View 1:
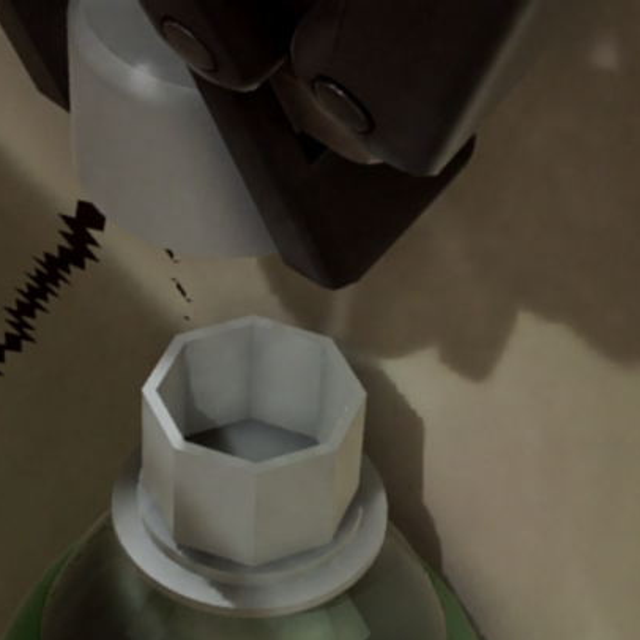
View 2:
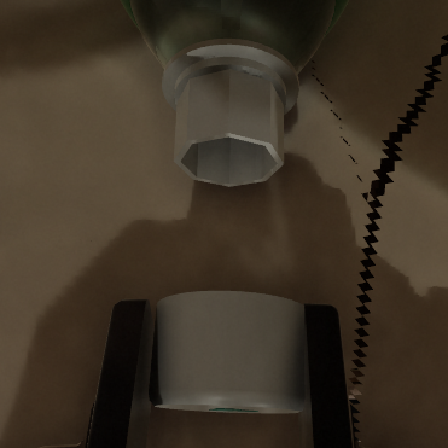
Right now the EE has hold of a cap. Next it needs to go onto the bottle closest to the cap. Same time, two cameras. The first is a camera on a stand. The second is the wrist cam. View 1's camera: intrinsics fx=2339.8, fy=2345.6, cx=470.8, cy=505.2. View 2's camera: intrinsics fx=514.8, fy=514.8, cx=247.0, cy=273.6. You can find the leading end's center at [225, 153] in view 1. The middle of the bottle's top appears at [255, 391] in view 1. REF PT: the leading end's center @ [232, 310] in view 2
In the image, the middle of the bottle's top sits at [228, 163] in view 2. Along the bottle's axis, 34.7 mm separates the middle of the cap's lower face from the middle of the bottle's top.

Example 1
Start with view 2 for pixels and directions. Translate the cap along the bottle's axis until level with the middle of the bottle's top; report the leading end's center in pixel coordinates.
[237, 154]
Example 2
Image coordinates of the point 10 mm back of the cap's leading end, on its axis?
[230, 361]
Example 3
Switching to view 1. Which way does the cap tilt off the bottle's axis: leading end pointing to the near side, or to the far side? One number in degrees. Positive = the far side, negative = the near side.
+2
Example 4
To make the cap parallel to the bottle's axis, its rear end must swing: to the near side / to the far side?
Far side
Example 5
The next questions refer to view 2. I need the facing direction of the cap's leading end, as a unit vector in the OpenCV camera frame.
[0.04, -0.95, 0.30]
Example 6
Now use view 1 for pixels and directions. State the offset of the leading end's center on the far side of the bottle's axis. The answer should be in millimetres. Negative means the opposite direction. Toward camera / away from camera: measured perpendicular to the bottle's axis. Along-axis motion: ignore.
-1.6
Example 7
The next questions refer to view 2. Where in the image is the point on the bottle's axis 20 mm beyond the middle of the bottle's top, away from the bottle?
[225, 247]
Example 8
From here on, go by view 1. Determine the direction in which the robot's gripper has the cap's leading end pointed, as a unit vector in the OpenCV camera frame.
[-0.10, 0.65, 0.75]
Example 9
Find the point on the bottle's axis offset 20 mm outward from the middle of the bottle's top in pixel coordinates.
[261, 255]
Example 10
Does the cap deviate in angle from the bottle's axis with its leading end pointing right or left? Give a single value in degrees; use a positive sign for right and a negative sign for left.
0
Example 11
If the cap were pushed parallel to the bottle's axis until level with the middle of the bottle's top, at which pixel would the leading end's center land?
[218, 399]
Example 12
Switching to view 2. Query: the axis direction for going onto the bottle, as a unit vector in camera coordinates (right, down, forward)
[0.02, -0.96, 0.28]
